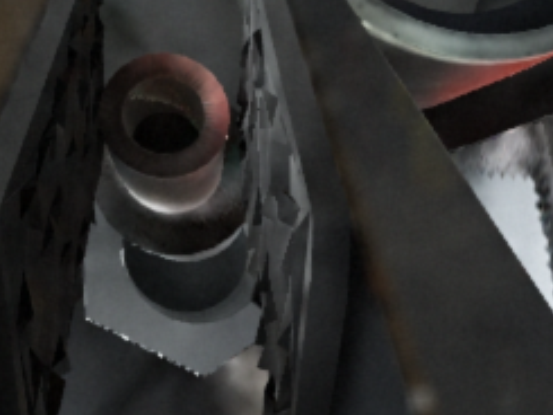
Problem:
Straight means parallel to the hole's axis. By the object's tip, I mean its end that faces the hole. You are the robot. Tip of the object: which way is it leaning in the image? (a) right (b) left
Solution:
a
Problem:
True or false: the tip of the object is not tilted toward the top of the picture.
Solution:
True
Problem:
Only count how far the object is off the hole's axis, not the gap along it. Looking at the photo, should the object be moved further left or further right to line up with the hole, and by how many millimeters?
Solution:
Further right, 1.9 mm
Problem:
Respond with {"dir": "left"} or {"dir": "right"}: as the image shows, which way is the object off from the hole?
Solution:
{"dir": "left"}
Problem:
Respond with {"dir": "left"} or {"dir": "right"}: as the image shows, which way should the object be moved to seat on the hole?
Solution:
{"dir": "right"}
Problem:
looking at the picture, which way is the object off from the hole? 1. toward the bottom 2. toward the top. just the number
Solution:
2
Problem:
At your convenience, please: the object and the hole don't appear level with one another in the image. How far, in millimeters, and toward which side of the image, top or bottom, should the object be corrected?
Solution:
Toward the bottom, 7.3 mm
